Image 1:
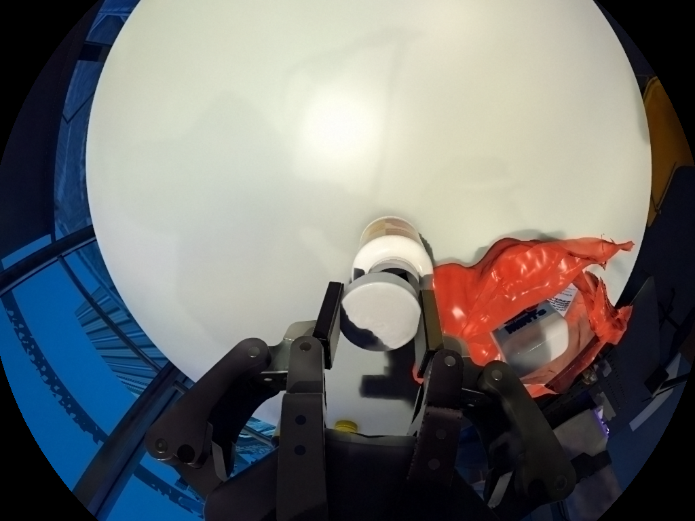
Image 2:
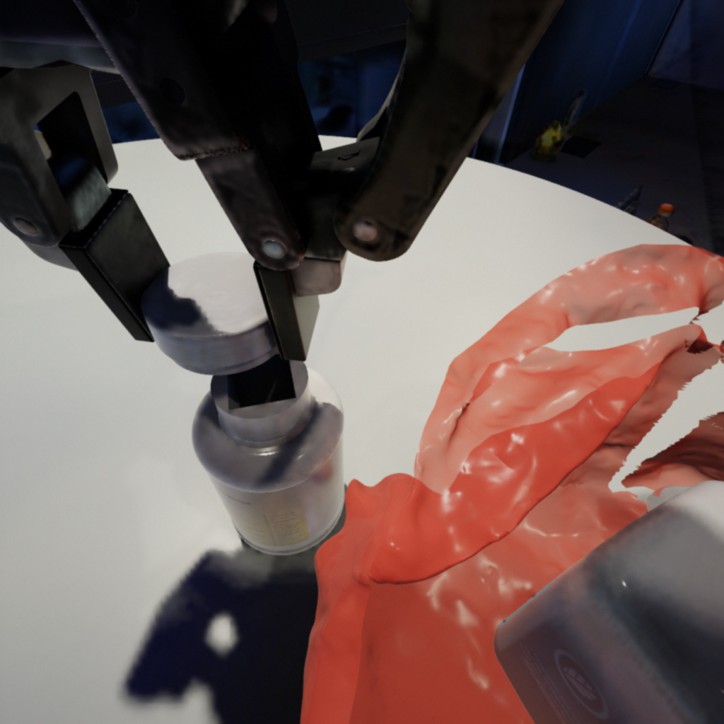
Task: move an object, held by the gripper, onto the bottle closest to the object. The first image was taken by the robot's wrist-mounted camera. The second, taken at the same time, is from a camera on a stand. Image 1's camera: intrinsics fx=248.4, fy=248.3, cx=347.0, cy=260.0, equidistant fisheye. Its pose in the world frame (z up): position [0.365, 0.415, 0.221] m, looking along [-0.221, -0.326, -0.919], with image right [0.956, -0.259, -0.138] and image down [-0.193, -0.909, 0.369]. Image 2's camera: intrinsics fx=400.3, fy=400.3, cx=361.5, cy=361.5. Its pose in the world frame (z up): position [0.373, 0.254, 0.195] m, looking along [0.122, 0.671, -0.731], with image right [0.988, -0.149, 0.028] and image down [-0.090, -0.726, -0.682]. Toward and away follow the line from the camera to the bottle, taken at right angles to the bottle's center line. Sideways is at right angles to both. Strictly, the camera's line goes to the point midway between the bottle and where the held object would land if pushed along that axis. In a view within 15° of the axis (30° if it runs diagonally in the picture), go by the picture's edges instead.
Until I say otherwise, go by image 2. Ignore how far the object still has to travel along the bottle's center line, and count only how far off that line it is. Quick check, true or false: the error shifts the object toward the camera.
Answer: False
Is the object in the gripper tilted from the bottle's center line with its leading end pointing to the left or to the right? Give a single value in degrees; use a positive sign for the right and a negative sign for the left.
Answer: -1
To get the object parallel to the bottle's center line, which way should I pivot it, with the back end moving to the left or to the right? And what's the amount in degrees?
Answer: 1° left
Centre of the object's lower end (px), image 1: [379, 303]
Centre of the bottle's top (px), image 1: [393, 292]
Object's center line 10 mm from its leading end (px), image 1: [379, 314]
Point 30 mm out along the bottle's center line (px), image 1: [394, 322]
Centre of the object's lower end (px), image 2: [228, 331]
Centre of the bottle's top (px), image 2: [260, 379]
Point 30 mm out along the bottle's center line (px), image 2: [243, 308]
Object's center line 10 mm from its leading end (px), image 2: [221, 305]
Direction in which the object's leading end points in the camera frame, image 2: [-0.04, 0.69, 0.72]
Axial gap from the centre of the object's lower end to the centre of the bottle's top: 18 mm
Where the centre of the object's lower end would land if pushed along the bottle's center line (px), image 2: [240, 370]
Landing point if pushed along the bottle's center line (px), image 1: [380, 287]
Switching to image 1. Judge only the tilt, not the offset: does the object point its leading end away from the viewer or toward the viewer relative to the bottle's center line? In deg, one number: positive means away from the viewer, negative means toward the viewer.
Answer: +1
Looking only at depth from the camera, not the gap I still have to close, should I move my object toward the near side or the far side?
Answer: Toward the far side.
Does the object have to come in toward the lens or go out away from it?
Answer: out
